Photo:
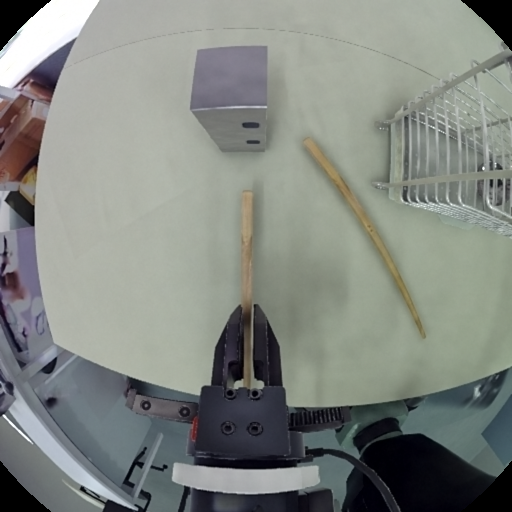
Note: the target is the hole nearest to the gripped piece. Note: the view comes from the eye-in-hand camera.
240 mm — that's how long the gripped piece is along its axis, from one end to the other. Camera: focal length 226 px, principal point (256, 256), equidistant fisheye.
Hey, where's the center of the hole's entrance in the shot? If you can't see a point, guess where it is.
(253, 142)

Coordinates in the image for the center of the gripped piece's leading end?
(247, 190)

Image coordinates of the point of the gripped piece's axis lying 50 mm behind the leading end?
(246, 264)

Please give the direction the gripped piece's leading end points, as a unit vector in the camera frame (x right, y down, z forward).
[0.01, -0.98, -0.19]

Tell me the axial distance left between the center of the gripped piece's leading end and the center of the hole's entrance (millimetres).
34.3 mm

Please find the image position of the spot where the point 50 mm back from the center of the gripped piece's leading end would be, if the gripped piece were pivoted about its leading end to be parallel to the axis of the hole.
(246, 264)

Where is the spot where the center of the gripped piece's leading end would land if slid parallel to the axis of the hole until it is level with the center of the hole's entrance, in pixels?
(248, 141)

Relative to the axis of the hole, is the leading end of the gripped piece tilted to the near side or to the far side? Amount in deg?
Far side, 1 deg

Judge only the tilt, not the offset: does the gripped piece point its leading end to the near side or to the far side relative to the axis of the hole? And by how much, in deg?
Far side, 1 deg

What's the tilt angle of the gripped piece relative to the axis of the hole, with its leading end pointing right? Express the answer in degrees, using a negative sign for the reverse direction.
0

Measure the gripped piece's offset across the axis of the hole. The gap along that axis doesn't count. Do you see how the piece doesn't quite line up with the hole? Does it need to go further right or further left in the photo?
It needs to go further right.

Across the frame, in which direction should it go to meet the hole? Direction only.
right

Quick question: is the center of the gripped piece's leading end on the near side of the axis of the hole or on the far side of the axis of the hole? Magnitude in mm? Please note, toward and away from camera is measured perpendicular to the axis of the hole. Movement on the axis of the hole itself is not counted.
Hard to tell from this view: probably between 9.0 mm to the near side and 2.0 mm to the far side. I'd look again from closer, or from another side.
